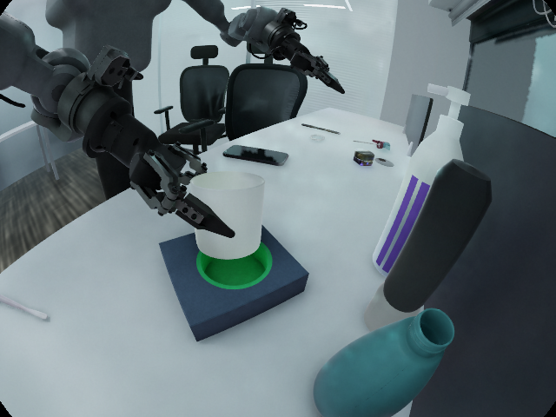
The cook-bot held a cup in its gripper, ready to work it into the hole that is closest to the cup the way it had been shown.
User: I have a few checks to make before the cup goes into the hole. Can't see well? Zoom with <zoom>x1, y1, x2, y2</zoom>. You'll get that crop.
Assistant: <zoom>120, 140, 320, 340</zoom>
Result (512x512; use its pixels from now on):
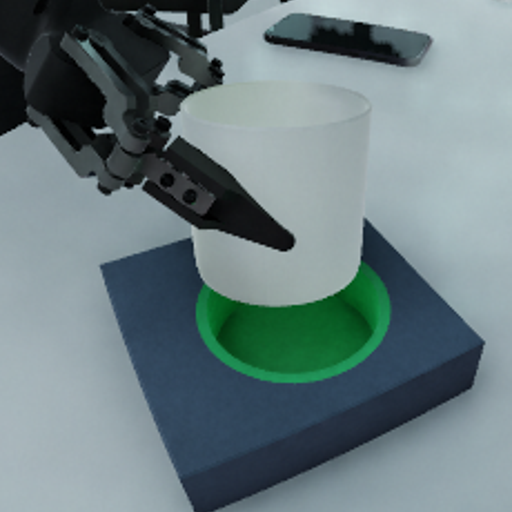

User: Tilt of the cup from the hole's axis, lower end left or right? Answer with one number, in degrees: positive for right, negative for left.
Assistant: -1

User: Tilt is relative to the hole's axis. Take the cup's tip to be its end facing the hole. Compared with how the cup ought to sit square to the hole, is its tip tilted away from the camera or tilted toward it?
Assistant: Toward it

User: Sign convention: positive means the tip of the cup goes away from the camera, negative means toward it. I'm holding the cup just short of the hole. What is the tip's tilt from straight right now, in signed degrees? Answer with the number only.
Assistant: -13

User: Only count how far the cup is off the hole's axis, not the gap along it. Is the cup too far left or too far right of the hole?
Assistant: left

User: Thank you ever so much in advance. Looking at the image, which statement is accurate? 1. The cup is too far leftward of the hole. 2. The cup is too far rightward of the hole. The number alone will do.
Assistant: 1

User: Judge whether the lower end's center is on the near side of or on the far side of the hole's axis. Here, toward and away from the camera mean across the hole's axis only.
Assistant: far side

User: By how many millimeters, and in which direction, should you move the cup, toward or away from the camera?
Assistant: 17.4 mm toward the camera

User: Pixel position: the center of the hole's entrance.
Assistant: (292, 304)

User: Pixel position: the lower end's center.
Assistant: (278, 263)

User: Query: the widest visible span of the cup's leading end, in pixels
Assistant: 160

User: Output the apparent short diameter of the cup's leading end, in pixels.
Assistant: 80

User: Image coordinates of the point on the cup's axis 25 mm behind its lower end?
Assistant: (277, 214)

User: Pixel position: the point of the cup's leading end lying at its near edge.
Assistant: (280, 308)

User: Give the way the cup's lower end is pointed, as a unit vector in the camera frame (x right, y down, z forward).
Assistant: [-0.07, 0.93, 0.36]

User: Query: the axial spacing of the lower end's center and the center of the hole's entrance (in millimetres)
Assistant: 9.7

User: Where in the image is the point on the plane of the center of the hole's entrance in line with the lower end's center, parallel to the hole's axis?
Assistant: (279, 278)

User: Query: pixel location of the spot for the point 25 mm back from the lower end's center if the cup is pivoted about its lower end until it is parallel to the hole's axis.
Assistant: (276, 221)
